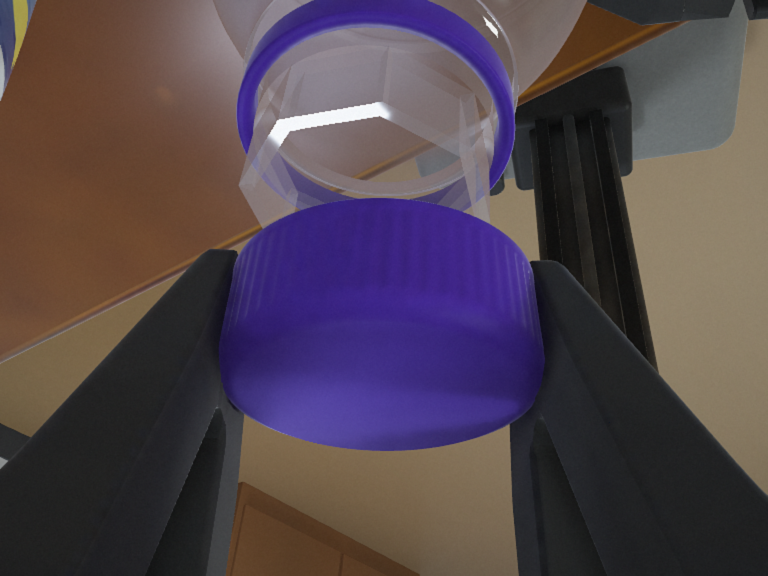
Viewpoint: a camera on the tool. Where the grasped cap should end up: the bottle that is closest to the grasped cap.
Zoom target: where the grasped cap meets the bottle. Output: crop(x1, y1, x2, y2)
crop(170, 60, 600, 490)
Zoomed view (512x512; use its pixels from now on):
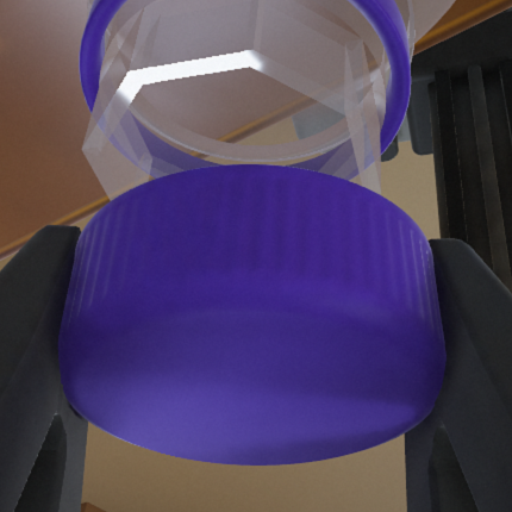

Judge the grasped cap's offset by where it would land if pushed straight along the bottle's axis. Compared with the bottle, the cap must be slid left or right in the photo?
Left

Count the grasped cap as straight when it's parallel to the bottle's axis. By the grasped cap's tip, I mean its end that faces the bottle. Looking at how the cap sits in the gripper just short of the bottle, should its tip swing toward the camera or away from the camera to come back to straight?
Its tip should swing 5° away from the camera.

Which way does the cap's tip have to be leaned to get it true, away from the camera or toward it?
Away

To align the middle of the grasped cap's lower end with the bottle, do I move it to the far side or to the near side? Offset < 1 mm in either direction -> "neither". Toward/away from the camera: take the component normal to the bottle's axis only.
Near side

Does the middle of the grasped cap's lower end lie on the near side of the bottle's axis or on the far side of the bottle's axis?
Far side

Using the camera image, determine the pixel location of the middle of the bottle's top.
x=233, y=172

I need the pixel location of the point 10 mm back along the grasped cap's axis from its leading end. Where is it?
x=251, y=385

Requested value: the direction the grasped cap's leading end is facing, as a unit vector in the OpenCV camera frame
[0.02, -0.84, 0.55]

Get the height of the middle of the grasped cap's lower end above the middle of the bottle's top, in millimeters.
5.2

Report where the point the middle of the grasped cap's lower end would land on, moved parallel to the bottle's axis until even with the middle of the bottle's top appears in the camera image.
x=257, y=230

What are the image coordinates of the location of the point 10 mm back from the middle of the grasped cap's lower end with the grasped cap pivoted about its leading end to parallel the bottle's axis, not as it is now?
x=244, y=379

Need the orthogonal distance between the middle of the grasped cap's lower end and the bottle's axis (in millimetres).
7.3
